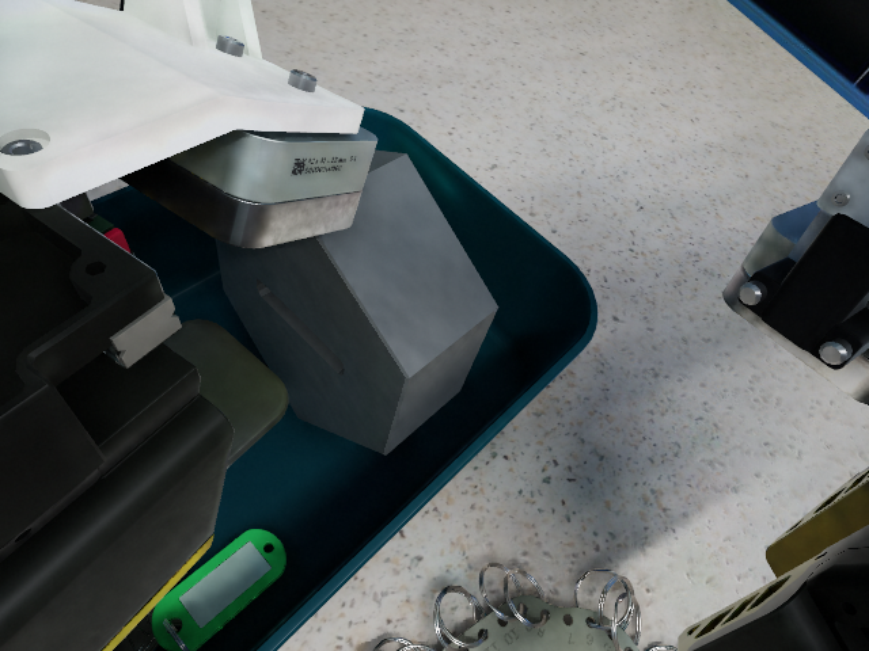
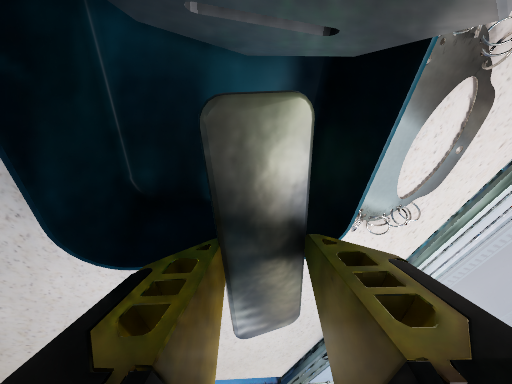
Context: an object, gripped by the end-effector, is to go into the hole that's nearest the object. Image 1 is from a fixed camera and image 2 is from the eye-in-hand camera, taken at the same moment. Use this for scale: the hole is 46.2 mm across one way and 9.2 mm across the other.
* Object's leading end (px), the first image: (251, 355)
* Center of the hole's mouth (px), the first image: (298, 326)
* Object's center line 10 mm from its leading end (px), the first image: (227, 373)
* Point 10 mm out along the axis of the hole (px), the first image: (274, 341)
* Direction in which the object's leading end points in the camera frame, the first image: [0.55, -0.54, 0.64]
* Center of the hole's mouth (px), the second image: (265, 20)
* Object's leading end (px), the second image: (258, 91)
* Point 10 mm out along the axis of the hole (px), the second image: (261, 61)
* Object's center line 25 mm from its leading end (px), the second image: (260, 161)
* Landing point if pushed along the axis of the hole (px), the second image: (265, 20)
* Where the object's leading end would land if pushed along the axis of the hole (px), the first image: (298, 325)
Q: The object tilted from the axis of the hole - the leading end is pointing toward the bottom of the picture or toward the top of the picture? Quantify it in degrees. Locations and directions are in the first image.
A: 5° up
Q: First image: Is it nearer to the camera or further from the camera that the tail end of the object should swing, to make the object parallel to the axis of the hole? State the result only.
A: Further
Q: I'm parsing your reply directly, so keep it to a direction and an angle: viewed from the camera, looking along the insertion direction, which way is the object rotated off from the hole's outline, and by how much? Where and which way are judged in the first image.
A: clockwise 8°
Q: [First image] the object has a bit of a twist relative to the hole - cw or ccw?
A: cw
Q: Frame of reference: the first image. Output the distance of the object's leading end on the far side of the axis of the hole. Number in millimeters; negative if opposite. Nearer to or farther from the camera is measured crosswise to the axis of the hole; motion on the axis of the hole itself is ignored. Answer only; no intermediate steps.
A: -0.1
